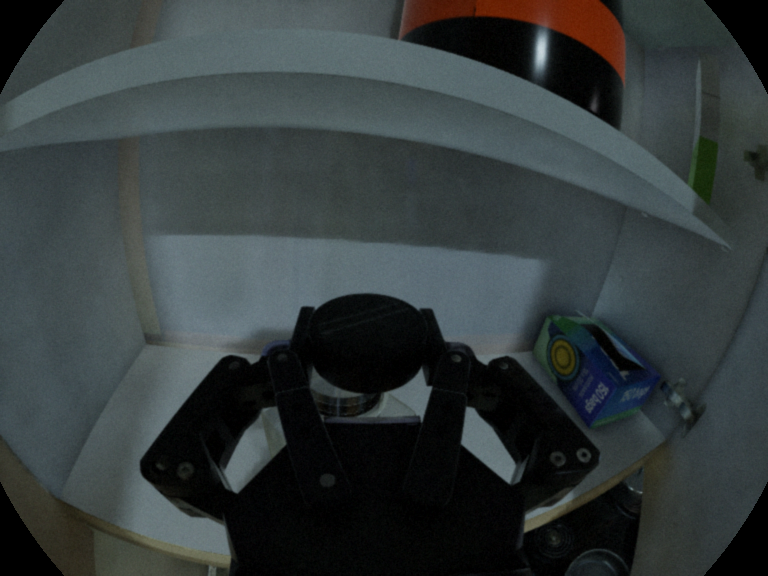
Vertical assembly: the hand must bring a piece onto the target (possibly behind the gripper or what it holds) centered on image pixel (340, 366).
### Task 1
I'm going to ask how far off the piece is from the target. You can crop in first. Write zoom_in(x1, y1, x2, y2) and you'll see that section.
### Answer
zoom_in(200, 240, 420, 460)
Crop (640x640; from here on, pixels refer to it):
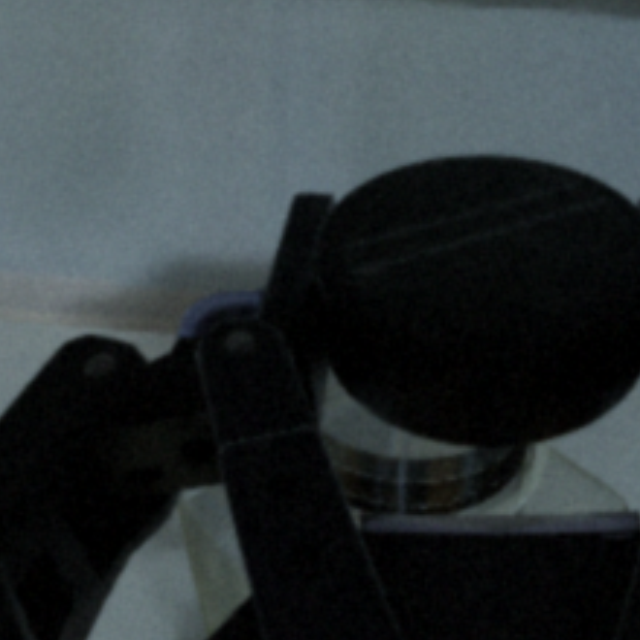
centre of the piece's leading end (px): [486, 329]
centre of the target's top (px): [408, 368]
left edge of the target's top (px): [277, 352]
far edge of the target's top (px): [420, 292]
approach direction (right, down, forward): [-0.13, 0.90, 0.41]
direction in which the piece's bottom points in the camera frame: [-0.05, 0.89, 0.46]
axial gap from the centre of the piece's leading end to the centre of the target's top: 14.5 mm
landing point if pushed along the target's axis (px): [478, 393]
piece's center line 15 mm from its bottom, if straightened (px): [496, 255]

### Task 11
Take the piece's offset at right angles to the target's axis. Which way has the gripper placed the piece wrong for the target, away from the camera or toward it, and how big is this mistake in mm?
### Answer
Toward the camera, 4.8 mm.

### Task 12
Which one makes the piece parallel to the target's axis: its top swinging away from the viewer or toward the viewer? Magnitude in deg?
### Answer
away, 3°

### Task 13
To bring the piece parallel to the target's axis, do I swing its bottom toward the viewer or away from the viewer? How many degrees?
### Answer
toward, 3°

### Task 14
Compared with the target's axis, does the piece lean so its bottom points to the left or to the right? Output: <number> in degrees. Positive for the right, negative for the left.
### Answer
5

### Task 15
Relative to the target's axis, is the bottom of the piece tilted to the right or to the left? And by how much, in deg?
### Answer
right, 5°
